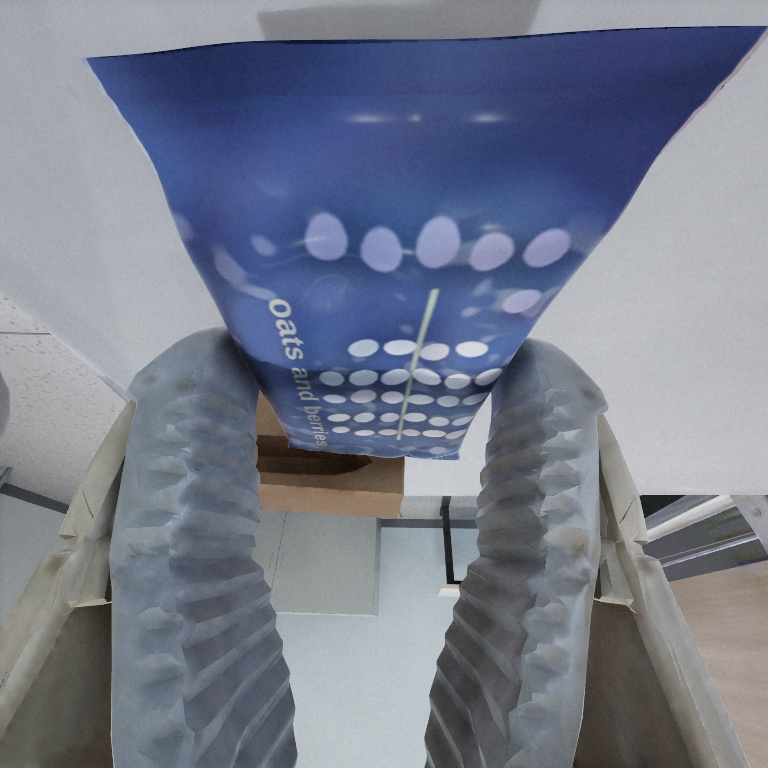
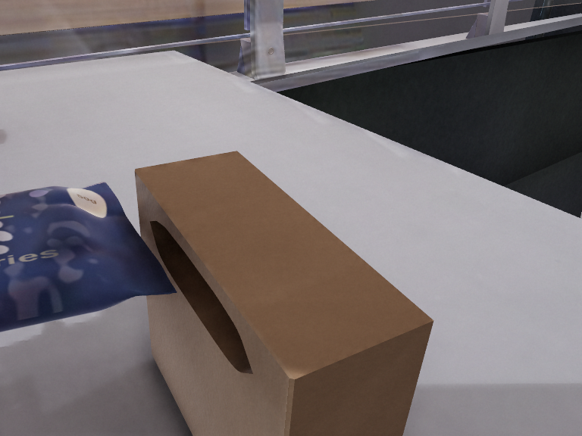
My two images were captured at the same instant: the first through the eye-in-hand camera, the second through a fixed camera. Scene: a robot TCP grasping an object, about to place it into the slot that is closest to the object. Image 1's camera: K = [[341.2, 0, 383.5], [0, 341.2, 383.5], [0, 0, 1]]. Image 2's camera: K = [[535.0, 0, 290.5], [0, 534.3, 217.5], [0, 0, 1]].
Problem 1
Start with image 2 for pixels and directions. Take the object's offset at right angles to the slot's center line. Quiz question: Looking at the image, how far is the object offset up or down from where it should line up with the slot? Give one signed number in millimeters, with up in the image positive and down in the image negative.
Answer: +19.4 mm
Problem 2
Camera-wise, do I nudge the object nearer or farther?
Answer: nearer
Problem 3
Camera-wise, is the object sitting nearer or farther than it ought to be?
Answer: farther
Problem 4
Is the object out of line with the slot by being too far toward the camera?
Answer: No
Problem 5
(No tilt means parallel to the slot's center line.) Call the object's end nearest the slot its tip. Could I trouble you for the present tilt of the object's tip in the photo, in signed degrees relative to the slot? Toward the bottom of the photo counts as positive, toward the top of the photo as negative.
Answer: +4°
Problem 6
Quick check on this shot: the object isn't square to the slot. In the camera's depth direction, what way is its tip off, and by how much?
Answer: Away from the camera, 3°
